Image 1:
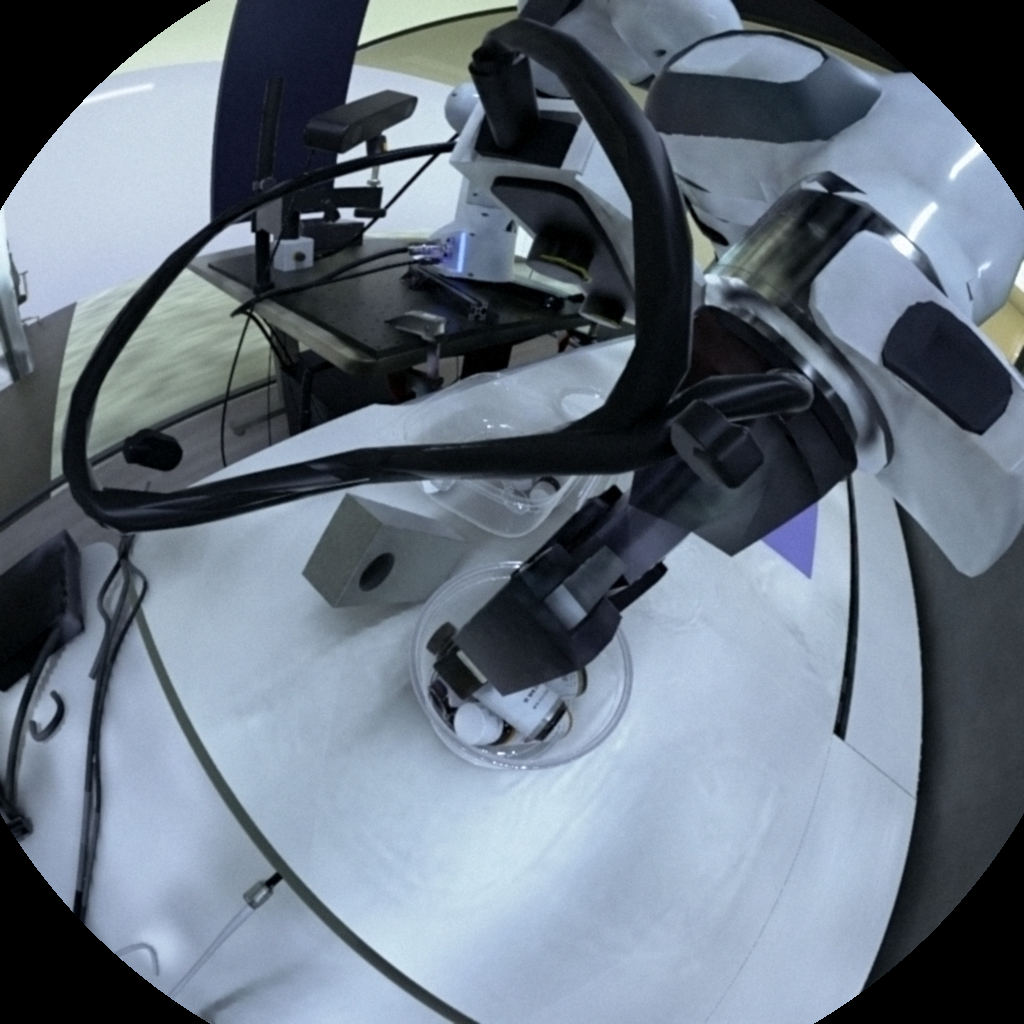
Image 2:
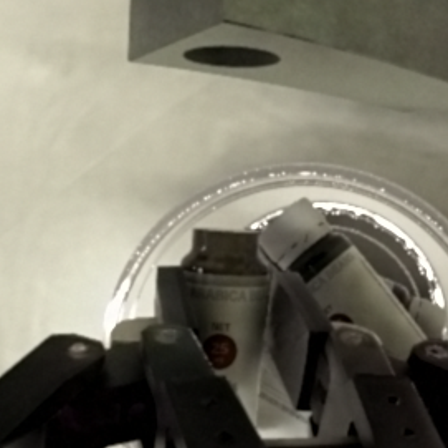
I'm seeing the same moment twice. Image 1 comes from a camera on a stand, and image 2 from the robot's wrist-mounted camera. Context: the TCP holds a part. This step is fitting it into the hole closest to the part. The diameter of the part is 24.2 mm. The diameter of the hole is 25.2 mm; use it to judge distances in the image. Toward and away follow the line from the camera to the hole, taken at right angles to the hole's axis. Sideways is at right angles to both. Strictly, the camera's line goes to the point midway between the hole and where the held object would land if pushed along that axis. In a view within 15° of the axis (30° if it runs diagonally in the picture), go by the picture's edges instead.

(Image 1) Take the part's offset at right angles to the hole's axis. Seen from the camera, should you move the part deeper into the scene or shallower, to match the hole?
Shallower
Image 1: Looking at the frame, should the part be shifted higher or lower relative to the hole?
Higher
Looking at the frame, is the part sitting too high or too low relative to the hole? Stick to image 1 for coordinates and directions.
Too low
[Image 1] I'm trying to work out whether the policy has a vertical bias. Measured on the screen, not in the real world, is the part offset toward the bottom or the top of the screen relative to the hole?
Bottom
